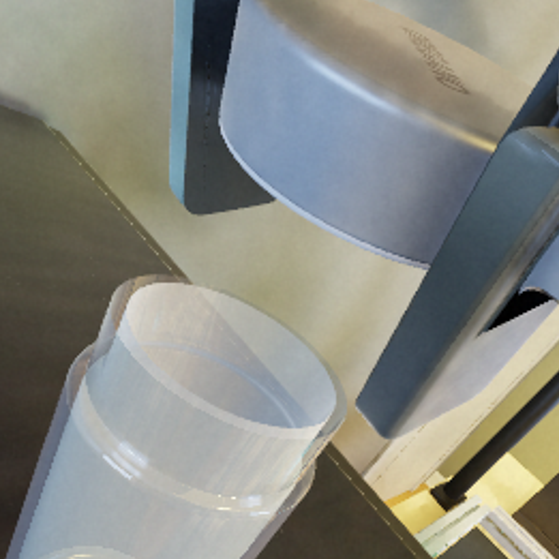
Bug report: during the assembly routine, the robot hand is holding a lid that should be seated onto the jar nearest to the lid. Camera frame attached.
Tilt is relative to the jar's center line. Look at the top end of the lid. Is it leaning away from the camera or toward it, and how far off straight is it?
Toward the camera, 16 degrees

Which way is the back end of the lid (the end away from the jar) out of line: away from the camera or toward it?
Toward it

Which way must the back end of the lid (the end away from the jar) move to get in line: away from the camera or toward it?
Away from the camera

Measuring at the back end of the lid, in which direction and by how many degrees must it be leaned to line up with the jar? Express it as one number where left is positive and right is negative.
-8°

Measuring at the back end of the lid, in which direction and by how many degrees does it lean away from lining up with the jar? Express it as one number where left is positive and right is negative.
+8°

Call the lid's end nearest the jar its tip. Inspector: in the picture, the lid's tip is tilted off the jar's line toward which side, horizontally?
Right

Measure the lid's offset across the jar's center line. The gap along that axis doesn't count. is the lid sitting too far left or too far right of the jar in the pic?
too far right

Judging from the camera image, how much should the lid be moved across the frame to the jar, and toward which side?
5 mm toward the left

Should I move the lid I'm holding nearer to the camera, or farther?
I should move it nearer.

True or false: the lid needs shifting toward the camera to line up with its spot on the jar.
True

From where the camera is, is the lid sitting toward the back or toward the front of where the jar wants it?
back
